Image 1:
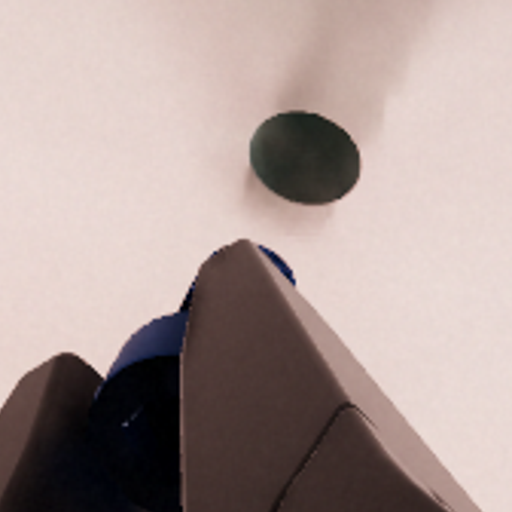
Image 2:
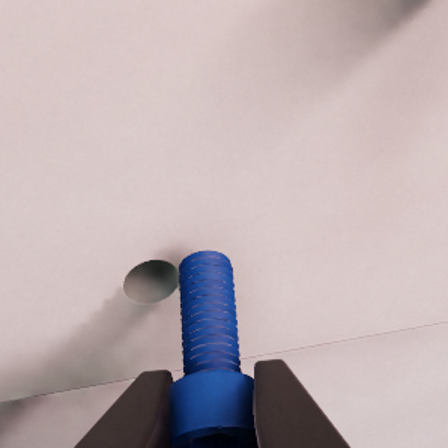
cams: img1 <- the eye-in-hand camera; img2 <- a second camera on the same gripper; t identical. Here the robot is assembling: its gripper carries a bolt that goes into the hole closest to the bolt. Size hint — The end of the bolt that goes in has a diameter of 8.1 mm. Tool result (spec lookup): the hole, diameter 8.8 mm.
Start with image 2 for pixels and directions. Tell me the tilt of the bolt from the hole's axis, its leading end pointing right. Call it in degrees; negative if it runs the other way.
16.0

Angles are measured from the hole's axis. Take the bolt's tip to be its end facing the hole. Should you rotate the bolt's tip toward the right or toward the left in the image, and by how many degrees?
Toward the left, 16.0°

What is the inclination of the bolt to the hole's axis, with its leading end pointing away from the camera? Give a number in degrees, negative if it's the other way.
-11.0

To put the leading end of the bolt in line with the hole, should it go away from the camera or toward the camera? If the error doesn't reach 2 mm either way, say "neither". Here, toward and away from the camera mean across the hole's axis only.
away

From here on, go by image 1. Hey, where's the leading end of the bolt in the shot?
(247, 287)

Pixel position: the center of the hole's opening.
(304, 159)

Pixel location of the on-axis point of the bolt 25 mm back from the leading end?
(188, 419)

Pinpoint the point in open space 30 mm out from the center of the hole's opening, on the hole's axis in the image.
(206, 416)

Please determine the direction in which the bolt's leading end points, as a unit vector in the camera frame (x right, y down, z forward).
[0.15, -0.10, 0.98]

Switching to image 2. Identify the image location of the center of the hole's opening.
(151, 283)

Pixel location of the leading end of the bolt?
(205, 266)

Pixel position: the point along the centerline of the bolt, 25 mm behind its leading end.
(215, 421)

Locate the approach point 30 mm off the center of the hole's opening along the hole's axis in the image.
(203, 429)

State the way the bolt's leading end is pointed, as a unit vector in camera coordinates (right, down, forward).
[-0.06, -0.90, 0.43]

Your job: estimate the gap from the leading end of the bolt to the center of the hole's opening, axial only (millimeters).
6 mm

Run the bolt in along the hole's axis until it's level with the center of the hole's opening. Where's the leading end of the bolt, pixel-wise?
(195, 242)

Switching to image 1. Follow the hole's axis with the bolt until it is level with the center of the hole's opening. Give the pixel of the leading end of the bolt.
(264, 242)
